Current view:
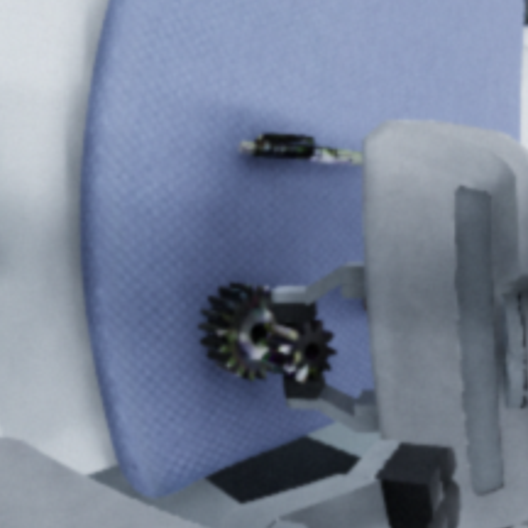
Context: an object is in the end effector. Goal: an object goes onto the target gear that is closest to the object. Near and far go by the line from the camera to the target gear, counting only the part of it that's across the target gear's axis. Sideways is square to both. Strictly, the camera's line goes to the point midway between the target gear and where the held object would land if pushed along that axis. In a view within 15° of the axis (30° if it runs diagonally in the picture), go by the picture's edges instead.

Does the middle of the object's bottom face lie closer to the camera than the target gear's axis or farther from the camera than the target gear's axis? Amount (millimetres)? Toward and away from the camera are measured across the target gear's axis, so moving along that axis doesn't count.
2 mm closer
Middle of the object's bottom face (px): x=283, y=342
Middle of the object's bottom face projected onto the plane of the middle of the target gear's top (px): x=257, y=335
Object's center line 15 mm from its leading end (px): x=300, y=348
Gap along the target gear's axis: 24 mm
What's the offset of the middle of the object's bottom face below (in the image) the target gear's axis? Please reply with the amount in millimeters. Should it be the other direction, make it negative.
1
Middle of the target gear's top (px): x=260, y=334
